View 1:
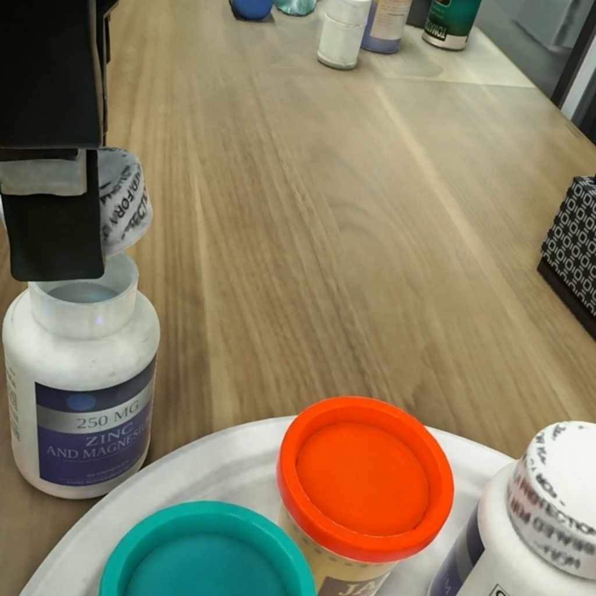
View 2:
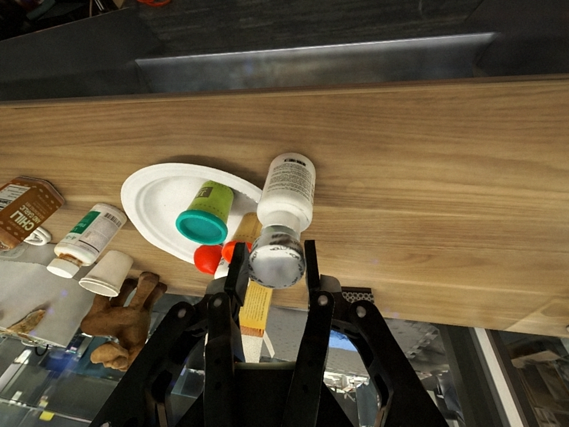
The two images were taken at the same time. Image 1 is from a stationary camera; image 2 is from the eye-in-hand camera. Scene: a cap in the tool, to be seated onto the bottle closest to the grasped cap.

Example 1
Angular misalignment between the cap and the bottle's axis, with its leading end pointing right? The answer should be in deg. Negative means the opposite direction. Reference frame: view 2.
-3
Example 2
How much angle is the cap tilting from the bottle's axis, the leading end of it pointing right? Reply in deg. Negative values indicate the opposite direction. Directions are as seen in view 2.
-3
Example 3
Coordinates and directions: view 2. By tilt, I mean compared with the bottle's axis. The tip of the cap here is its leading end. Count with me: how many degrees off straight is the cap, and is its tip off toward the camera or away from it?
19 degrees, away from the camera.
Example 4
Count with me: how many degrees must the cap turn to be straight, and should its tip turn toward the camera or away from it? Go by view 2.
19 degrees, toward the camera.
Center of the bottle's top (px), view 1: (84, 271)
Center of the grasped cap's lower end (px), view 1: (86, 233)
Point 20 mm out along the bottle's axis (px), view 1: (84, 213)
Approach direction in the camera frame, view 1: [-0.19, 0.76, 0.62]
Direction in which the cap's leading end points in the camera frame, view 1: [0.14, 0.81, 0.57]
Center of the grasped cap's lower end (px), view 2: (277, 252)
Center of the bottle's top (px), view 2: (280, 236)
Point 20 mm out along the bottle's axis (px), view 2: (275, 259)
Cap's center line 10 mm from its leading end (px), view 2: (276, 261)
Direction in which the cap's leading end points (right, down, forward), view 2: [0.03, -0.50, 0.87]
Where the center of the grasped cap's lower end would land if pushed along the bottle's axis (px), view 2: (280, 237)
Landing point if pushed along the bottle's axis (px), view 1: (86, 271)
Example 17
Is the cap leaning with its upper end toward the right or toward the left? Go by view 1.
Its upper end is leaning toward the left.
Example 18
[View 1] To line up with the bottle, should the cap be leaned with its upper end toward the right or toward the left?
Its upper end should be leaned toward the right.
